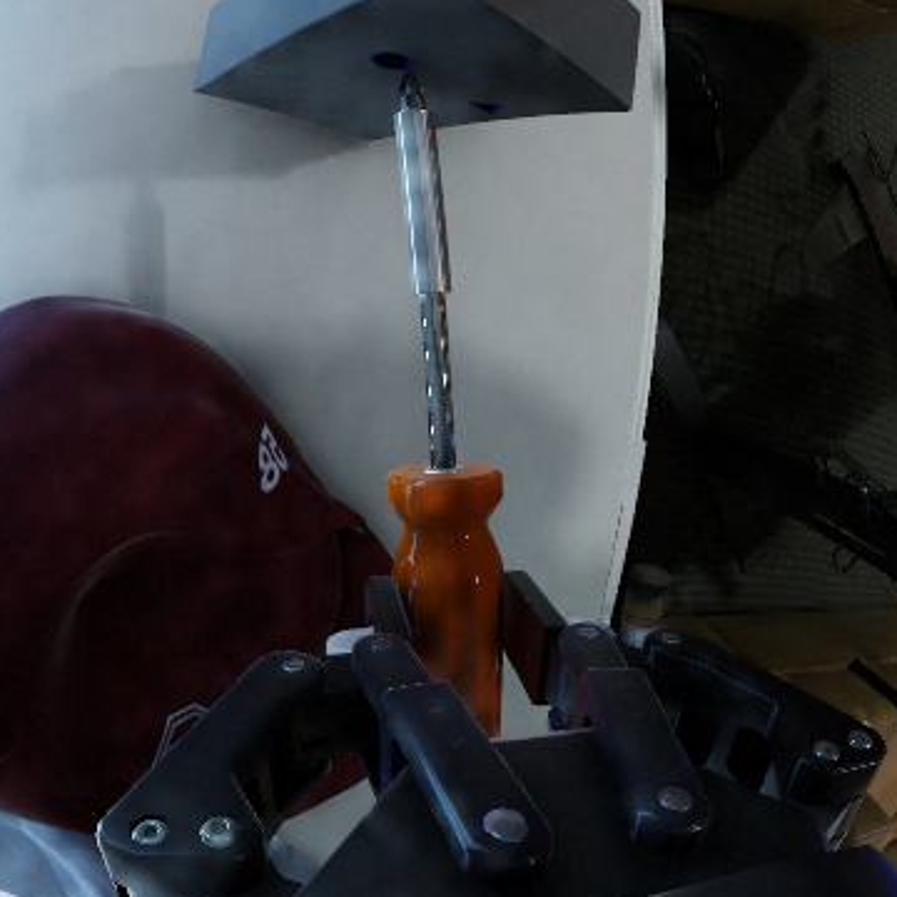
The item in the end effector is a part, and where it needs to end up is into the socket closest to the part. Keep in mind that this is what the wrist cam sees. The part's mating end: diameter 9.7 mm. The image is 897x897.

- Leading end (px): x=408, y=72
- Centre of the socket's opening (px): x=393, y=61
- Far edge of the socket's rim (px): x=392, y=68
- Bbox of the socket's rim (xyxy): [372, 53, 413, 69]
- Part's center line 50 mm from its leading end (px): x=428, y=254
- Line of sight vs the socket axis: 65.7°
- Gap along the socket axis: 4 mm
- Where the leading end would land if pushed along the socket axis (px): x=410, y=60

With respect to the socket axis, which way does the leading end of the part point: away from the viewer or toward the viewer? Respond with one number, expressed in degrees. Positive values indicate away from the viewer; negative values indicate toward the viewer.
3.1

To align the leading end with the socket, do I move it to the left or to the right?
Left

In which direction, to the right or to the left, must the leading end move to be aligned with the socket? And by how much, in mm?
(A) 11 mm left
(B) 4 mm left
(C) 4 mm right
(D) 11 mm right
B

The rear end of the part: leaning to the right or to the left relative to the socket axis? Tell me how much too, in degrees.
Right, 13.6°

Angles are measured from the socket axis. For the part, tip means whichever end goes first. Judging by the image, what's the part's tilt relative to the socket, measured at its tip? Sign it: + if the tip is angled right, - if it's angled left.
-13.6°

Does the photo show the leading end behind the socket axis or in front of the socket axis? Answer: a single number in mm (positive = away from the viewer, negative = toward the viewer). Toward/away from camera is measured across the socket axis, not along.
-3
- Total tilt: 13.9°
